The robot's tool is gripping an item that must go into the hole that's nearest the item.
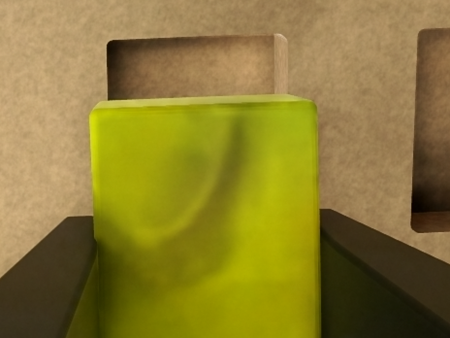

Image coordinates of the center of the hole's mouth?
[197, 140]

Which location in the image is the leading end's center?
[195, 210]

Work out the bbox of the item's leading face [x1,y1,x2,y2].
[93, 92, 294, 324]

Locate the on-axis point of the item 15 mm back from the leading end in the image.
[209, 238]

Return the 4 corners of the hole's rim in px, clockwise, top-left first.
[104, 39], [287, 33], [287, 237], [111, 242]

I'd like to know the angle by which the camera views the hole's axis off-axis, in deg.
14°

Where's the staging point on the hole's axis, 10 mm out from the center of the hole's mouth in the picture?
[205, 154]

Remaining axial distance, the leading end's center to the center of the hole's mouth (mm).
Can't tell exactly when looking along the axis: about 10 to 24 mm. A side view would help.

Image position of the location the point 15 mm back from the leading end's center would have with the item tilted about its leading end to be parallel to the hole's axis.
[208, 247]

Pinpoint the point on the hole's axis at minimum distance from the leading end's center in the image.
[213, 170]

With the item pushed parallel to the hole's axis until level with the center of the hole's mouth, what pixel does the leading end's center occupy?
[182, 174]

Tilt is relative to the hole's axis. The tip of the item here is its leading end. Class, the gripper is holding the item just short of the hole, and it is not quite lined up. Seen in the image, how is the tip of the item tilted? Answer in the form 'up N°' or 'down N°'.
down 4°

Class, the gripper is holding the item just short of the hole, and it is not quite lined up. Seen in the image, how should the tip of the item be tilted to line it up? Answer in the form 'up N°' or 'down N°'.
up 4°

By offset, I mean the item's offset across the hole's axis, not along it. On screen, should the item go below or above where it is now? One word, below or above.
above

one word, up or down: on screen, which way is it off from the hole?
down

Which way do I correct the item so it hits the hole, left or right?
right

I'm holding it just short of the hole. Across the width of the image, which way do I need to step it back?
To the right.
